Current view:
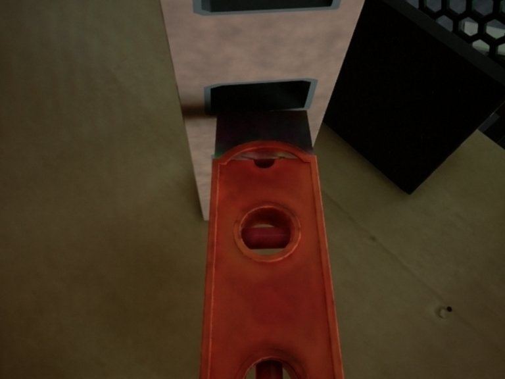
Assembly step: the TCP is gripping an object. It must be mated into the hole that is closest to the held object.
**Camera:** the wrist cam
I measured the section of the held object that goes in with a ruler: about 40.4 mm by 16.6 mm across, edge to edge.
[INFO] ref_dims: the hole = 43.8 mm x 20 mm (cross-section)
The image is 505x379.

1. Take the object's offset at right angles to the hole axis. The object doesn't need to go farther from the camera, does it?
No, it doesn't.
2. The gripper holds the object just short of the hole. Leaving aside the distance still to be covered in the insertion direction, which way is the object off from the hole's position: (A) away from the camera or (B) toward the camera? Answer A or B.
A
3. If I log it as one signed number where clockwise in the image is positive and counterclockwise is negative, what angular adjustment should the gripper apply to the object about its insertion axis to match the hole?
2°
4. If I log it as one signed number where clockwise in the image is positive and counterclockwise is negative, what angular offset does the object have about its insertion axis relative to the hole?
-2°
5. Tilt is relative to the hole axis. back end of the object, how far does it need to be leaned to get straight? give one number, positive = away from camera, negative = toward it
+10°
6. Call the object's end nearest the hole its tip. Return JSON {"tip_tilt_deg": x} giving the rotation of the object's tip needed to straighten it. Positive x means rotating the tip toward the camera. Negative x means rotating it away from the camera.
{"tip_tilt_deg": 10}
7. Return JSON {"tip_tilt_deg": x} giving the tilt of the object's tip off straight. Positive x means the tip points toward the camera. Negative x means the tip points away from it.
{"tip_tilt_deg": -10}
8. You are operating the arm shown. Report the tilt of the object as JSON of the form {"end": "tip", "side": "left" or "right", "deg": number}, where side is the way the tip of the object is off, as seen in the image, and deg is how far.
{"end": "tip", "side": "right", "deg": 5}
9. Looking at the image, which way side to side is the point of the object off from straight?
Right
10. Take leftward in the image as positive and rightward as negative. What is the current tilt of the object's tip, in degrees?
-5°
